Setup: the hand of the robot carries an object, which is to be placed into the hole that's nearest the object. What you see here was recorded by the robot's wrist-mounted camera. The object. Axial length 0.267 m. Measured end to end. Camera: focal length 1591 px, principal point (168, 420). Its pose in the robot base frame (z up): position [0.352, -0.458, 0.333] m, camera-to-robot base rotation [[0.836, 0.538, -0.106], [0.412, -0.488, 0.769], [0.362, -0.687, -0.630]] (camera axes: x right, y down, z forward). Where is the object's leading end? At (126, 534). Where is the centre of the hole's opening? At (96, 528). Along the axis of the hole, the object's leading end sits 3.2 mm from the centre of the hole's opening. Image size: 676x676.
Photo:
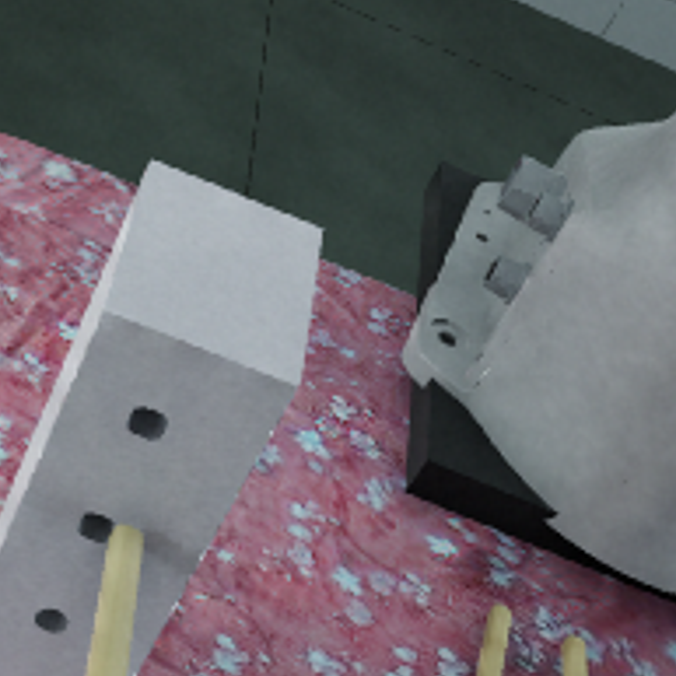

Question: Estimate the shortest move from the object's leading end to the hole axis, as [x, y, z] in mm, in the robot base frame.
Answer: [-5.6, -1.7, -4.5]
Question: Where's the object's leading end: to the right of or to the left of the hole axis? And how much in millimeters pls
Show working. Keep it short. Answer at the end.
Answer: Leading end at (126, 534), hole at (96, 528)
Gap along the axis ≈ 3.2 mm
Pushed straight in, it lands at (129, 524)
Its miss has a component of 30.5 px to the right
Scale that way ≈ 4.7 px/mm
Offset = 30.5 / 4.7 = 6.5 mm
Answer: 6.5 mm right
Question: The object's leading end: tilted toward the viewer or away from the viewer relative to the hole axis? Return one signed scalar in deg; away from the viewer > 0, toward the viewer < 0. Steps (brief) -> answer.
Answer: If it were straight, the object would be seen about 44° from end-on
It's seen about 29° from end-on
Its tail end leans 44 - 29 = 15° toward the viewer, so its leading end points away from the viewer
Answer: 15
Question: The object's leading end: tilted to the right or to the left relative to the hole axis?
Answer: Left
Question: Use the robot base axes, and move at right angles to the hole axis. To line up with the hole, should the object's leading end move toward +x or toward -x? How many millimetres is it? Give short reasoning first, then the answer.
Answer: Move to the right ≈ -6.5 mm, along [0.94, 0.29, 0.17]
Move away from the viewer ≈ 3.5 mm, along [0.16, 0.05, -0.99]
x: -6.5 × 0.94 + 3.5 × 0.16 = -5.5 mm
Answer: 5.5 mm -x
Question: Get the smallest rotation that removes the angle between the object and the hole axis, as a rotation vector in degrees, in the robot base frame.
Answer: [15, 5, 0]
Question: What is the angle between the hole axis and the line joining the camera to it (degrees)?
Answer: 44
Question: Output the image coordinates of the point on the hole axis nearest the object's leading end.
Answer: (93, 538)
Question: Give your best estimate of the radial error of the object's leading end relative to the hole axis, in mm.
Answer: 7.4
